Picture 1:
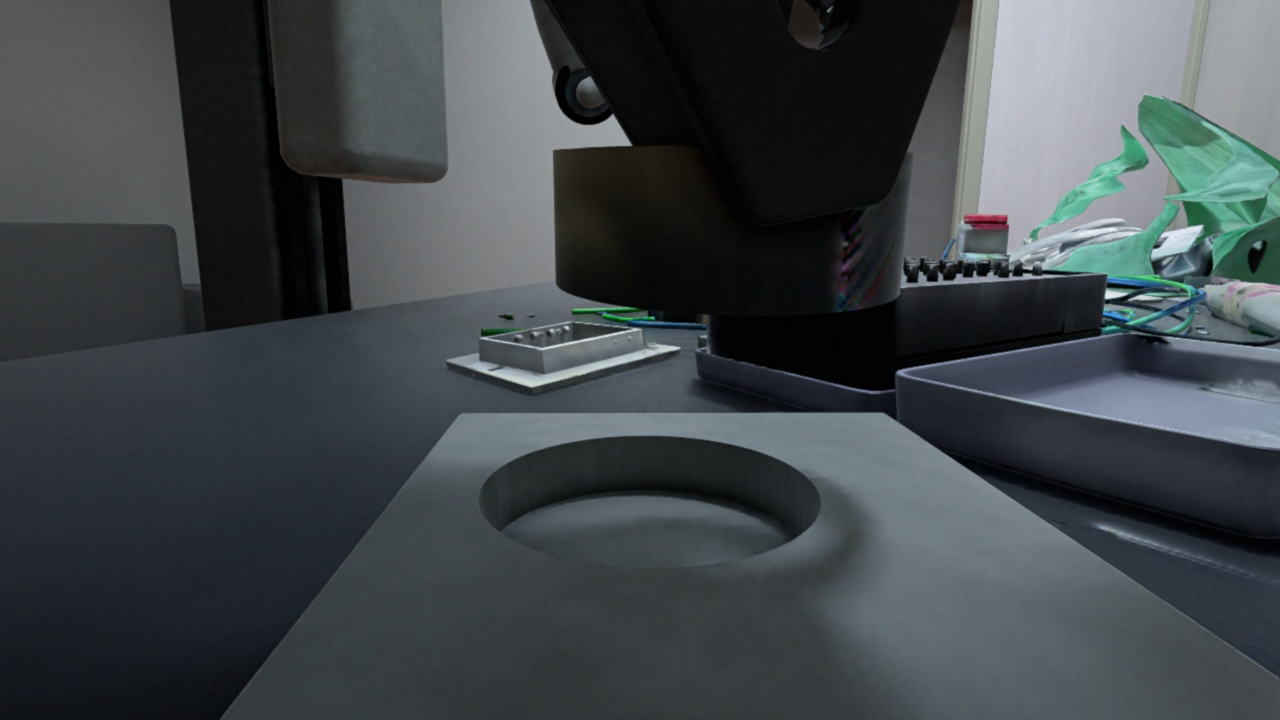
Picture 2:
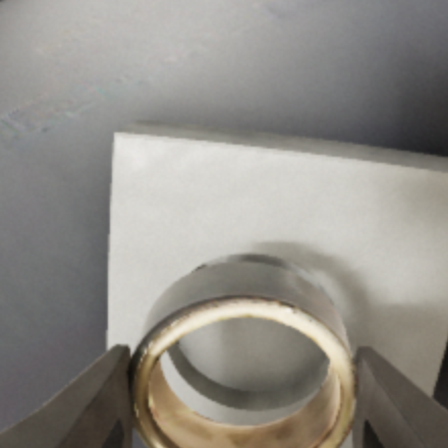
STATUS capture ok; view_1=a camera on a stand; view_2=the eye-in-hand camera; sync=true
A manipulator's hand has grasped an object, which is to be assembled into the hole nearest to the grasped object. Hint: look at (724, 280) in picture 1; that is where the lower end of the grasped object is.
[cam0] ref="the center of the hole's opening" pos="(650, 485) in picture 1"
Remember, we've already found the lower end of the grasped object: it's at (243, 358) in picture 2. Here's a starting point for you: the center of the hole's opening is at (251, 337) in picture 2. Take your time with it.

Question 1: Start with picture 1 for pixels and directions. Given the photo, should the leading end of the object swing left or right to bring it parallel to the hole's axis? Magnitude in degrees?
0°

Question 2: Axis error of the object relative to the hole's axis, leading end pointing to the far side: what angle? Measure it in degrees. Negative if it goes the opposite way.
+5

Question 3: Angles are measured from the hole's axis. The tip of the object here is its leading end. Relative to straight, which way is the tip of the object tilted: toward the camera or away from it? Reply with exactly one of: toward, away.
away
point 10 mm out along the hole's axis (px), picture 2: (248, 355)
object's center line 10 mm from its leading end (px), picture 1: (727, 204)
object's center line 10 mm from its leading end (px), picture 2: (243, 383)
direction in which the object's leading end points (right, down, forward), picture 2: [0.00, -0.33, 0.94]
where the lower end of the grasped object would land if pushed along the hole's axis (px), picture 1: (717, 483)
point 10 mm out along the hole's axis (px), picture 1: (651, 417)
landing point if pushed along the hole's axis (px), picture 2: (252, 303)
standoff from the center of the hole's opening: 28.7 mm

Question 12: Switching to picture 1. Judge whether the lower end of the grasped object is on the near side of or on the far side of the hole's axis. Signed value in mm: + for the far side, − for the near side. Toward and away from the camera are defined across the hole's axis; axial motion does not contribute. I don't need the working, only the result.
+1.9
